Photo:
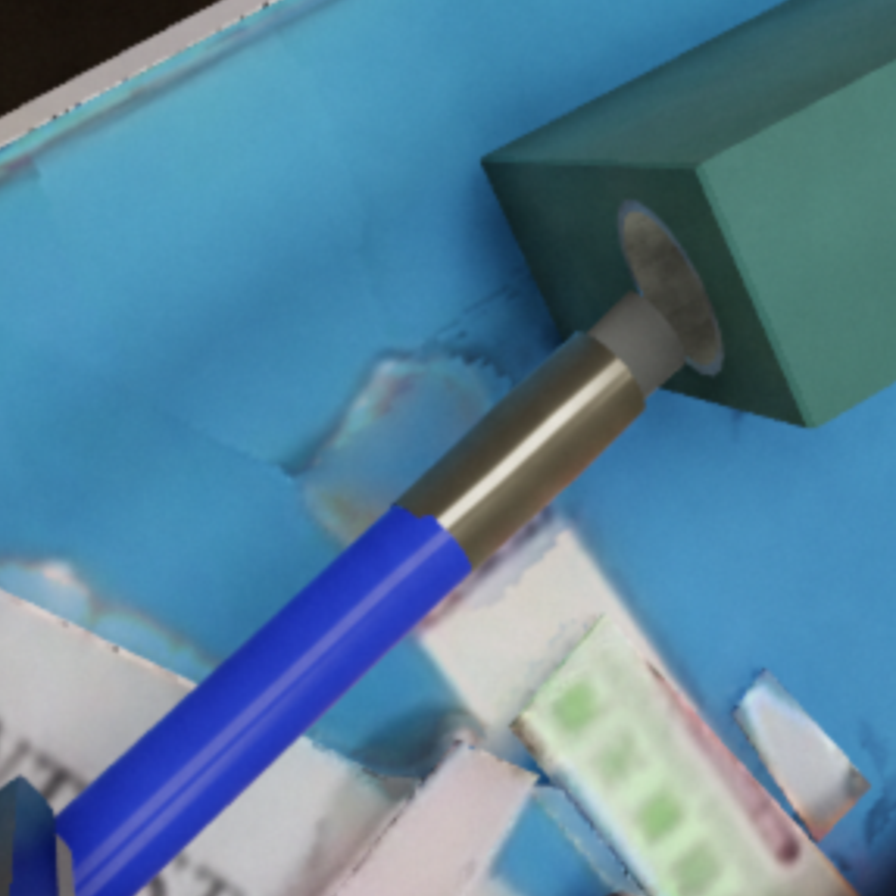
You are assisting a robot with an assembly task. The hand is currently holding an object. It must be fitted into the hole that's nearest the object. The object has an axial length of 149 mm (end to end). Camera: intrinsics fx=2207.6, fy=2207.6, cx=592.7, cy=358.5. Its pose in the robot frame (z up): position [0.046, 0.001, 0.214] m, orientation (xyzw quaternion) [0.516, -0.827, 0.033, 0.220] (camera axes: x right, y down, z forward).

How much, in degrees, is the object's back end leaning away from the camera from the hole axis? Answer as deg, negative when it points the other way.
-4
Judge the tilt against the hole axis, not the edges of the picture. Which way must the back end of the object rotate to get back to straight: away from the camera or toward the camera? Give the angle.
Away from the camera, 4°
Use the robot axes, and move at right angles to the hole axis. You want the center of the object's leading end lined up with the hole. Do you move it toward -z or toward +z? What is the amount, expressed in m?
0.001 m -z
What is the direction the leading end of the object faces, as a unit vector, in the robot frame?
[0.19, -0.97, -0.14]
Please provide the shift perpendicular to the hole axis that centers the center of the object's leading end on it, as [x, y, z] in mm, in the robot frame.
[2.2, 0.0, -1.3]
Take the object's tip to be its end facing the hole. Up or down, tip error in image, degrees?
Up 13°
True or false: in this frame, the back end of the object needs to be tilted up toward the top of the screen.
True
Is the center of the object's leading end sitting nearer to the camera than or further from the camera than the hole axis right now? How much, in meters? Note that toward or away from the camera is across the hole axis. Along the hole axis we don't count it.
0.000 m
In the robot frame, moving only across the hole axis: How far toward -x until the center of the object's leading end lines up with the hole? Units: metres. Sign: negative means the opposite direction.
-0.002
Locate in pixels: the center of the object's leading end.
[656, 328]
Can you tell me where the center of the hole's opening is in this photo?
[669, 288]
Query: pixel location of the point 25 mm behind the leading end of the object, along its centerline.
[452, 519]
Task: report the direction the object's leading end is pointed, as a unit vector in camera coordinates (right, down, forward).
[0.69, -0.64, 0.33]
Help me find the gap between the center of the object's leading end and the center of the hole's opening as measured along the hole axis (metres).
0.003
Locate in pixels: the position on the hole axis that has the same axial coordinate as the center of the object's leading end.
[641, 304]
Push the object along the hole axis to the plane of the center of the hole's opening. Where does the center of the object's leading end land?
[684, 312]
